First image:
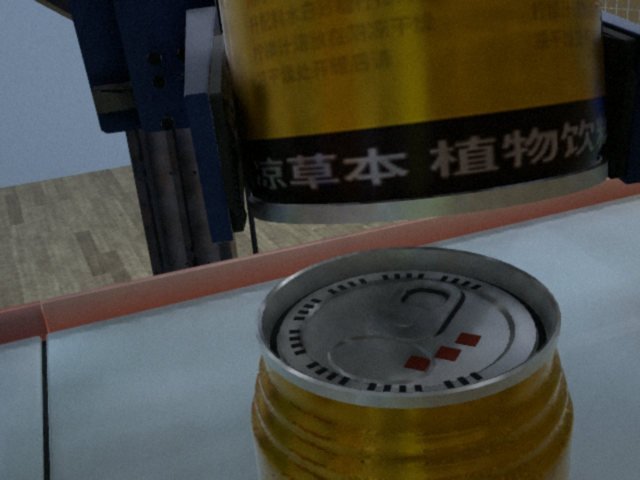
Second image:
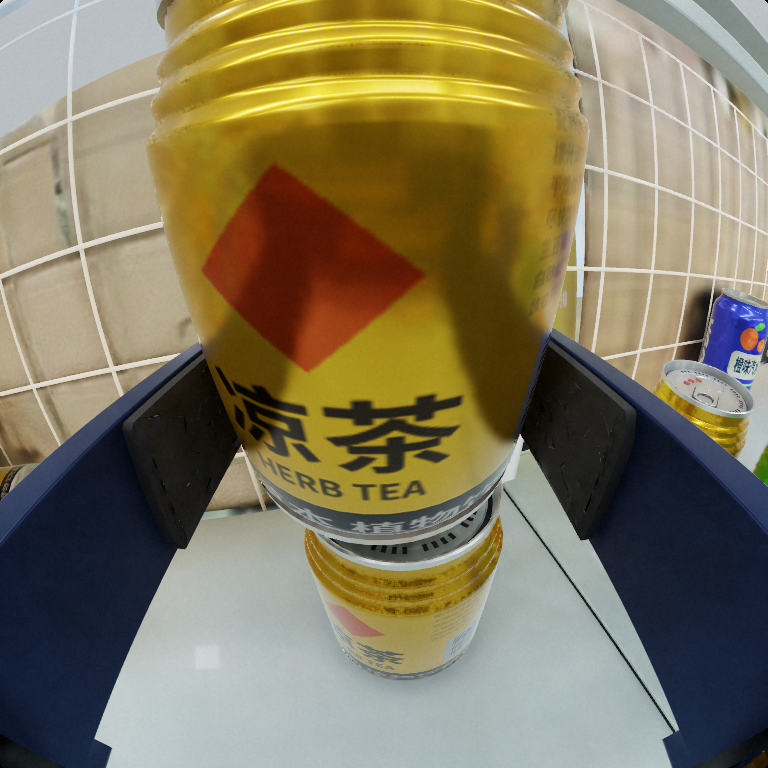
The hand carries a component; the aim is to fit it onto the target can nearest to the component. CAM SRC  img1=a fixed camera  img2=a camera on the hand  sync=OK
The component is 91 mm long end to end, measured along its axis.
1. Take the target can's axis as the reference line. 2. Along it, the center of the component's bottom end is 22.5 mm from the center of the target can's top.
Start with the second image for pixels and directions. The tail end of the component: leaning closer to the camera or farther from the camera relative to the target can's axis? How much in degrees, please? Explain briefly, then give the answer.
If it were straight, the component would be seen about 55° from end-on
It's seen about 42° from end-on
Its tail end leans 55 - 42 = 13° closer to the camera, so its leading end points farther from the camera
Answer: 13° closer

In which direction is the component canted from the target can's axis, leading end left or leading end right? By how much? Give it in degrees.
1° left

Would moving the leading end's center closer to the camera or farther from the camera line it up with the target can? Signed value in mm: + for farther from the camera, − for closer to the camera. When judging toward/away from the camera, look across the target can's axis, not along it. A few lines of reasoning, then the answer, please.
The second image: leading end at (380, 424), target can at (402, 481)
The first image: leading end at (422, 190), target can at (403, 306)
Let g be the gap along the axis, d the offset away from the second image's camera, and s the offset to the right in the second image
s ≈ -5.1 mm
In the second image it looks 14.3 mm out along the axis: 0.73 g + 0.69 d + 0.02 s = 14.3
In the first image it looks 21.5 mm out along the axis: 0.88 g - 0.47 d - 0.09 s = 21.5
Solving: g = 22.4 mm, d = -2.8 mm
Answer: 2.8

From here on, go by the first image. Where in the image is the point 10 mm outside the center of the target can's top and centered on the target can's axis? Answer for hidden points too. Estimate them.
(401, 259)

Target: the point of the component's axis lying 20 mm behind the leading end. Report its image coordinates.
(411, 82)

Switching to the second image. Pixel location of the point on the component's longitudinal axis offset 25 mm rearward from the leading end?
(376, 341)

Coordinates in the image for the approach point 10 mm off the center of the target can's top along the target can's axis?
(401, 455)

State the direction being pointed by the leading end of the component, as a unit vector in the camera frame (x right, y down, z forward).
[0.03, 0.75, 0.66]

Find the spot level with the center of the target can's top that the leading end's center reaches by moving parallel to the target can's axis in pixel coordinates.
(384, 489)

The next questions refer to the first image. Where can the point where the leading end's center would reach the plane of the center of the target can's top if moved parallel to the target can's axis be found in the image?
(425, 296)
